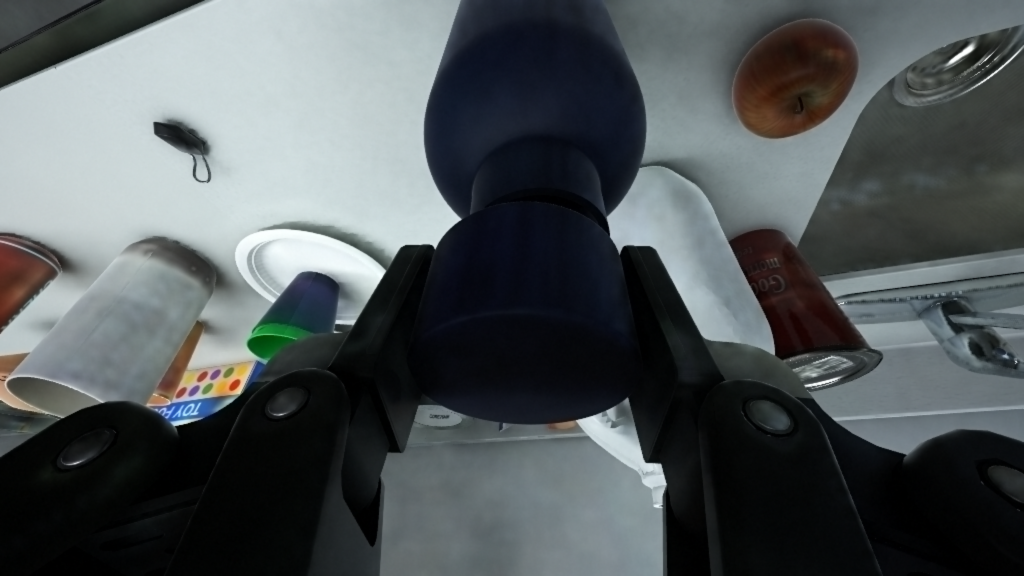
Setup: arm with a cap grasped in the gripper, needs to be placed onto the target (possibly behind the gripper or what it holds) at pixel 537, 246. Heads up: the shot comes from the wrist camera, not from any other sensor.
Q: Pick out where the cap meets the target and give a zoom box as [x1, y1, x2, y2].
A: [330, 80, 750, 500]
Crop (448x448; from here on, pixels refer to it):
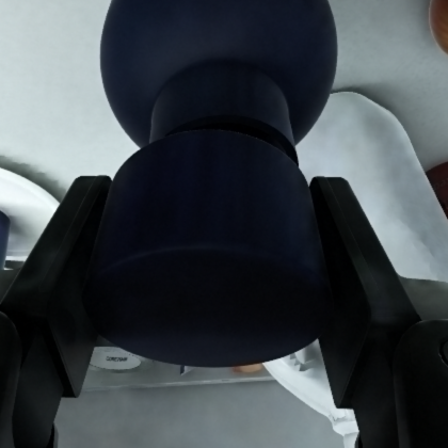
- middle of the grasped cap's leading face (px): [208, 210]
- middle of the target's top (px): [221, 177]
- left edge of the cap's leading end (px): [110, 211]
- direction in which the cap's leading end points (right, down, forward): [0.04, -0.75, 0.66]
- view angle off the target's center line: 46°
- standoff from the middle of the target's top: 12.9 mm
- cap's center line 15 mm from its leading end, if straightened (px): [208, 270]
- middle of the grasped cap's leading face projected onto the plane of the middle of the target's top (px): [208, 167]
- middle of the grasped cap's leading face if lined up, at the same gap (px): [223, 220]
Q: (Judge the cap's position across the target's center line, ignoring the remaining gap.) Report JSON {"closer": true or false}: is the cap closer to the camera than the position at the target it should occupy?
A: {"closer": true}
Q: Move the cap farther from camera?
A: Yes
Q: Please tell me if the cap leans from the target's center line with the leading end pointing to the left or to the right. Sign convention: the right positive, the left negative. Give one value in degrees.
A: 1
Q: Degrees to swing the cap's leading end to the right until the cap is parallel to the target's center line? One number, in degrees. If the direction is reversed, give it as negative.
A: -1
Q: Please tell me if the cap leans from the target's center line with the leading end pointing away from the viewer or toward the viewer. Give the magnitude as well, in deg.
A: away, 4°
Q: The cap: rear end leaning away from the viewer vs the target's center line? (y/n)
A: no
